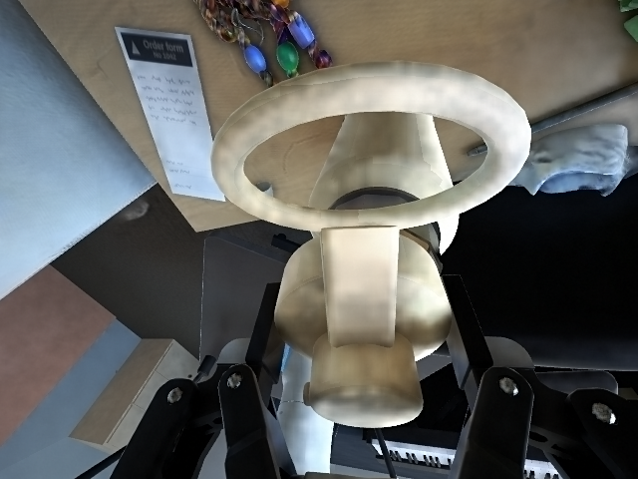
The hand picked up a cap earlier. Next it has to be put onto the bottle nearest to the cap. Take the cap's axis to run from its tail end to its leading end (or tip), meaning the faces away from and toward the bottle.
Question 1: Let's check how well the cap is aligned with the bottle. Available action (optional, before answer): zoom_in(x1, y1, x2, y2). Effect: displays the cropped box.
zoom_in(180, 109, 550, 479)
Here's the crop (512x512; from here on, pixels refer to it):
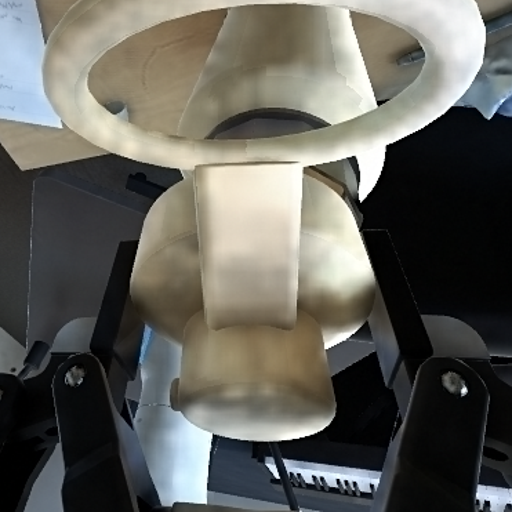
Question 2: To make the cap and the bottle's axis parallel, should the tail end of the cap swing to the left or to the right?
Left
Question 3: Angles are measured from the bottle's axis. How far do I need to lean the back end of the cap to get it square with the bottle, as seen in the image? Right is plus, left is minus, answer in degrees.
-8°
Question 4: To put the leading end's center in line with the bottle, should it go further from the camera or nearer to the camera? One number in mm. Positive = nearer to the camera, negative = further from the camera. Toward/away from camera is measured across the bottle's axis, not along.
-3
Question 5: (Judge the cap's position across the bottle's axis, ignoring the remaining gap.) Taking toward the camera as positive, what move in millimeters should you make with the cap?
-3 mm
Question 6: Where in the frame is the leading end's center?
(245, 244)
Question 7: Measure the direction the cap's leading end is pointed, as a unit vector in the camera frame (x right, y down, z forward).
[0.08, -0.64, 0.76]
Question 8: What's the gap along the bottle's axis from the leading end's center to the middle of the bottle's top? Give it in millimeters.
14 mm
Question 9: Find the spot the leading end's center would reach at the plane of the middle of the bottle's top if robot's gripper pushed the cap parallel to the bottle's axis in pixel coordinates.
(249, 216)
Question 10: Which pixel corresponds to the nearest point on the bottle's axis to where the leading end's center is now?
(266, 254)
